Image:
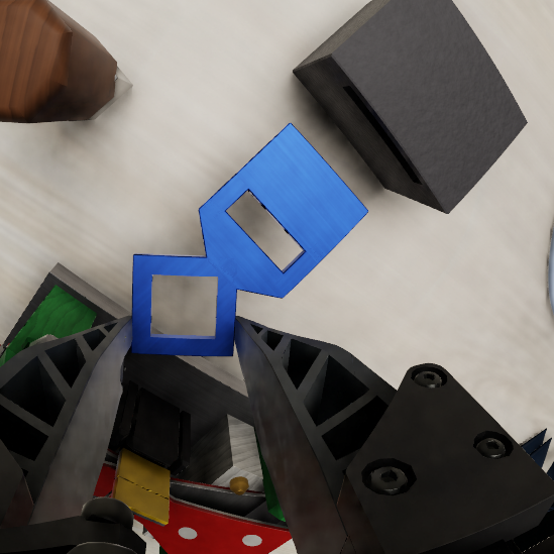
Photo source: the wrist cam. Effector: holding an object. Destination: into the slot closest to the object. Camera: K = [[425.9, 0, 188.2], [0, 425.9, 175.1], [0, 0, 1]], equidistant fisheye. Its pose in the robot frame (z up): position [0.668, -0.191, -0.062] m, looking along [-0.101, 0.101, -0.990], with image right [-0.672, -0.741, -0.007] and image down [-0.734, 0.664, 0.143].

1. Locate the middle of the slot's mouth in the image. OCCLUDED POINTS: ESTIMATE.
(384, 136)

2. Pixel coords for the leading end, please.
(329, 167)

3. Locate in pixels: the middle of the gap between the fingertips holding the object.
(183, 323)

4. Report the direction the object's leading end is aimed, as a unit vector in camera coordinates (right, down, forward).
[0.73, -0.68, 0.04]

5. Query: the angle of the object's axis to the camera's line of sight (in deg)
73.0°

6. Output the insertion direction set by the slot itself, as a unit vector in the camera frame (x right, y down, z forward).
[0.74, -0.66, -0.10]

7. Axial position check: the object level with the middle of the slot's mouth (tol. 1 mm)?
No

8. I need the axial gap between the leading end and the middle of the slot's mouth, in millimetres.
18.6 mm

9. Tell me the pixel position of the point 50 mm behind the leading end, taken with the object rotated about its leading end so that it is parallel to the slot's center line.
(197, 283)

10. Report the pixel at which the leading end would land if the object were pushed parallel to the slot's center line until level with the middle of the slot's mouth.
(375, 124)

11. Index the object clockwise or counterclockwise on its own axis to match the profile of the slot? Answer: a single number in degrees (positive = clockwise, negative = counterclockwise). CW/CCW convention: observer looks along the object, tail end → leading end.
7.9

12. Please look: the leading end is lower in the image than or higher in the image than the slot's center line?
Higher

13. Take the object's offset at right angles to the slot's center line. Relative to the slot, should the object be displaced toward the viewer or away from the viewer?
Away from the viewer

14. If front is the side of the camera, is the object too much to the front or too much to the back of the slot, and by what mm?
Too much to the front, 1.6 mm.

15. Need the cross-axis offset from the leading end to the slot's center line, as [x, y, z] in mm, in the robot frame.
[-4.6, 0.0, -0.1]

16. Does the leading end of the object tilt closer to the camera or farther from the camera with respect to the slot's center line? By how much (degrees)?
Farther, 7.9°

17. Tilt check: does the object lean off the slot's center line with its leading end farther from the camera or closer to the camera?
Farther

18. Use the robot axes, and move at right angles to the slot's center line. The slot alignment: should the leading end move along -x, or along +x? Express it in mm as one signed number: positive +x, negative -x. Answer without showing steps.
-4.6

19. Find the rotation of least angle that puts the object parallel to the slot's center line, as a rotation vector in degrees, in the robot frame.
[-8, 0, 0]

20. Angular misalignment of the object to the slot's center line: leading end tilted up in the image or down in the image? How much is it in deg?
Up, 2.8°
